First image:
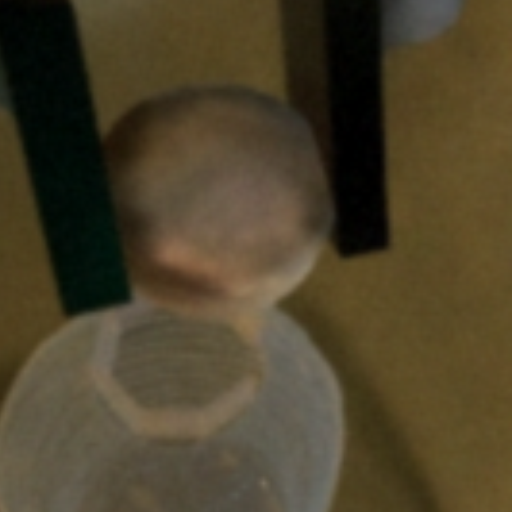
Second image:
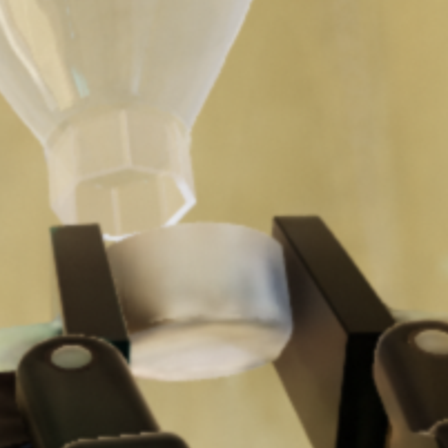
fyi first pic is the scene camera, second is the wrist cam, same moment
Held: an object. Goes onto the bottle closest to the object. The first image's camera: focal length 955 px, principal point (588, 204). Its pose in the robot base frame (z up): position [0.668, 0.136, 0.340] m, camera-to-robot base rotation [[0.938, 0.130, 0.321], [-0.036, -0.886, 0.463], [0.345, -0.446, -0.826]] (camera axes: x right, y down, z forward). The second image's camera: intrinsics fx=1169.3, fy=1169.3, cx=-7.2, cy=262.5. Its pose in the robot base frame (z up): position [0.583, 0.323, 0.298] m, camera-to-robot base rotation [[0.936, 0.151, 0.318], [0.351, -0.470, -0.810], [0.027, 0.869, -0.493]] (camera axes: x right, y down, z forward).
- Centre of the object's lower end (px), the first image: (214, 218)
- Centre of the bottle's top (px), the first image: (181, 345)
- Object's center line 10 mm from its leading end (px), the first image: (218, 191)
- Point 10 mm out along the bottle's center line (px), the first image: (180, 320)
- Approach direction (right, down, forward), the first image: [-0.35, 0.45, 0.83]
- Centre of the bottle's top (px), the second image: (122, 204)
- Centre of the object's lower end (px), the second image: (185, 260)
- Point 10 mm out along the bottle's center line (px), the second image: (128, 258)
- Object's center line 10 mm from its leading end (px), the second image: (192, 325)
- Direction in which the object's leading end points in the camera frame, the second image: [-0.03, -0.92, 0.40]
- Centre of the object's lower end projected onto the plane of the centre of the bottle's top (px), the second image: (173, 165)
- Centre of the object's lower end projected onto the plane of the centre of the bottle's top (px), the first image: (212, 267)

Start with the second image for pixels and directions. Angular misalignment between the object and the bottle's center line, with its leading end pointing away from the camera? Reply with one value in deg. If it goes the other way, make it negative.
-6.0

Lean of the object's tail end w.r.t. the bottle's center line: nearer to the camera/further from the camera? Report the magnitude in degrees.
6.0° further

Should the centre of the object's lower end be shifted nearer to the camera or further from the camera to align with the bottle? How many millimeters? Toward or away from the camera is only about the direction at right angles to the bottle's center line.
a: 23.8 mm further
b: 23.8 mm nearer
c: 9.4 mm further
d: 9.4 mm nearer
c

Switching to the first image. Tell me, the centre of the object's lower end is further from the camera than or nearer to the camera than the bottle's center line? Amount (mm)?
12.0 mm further
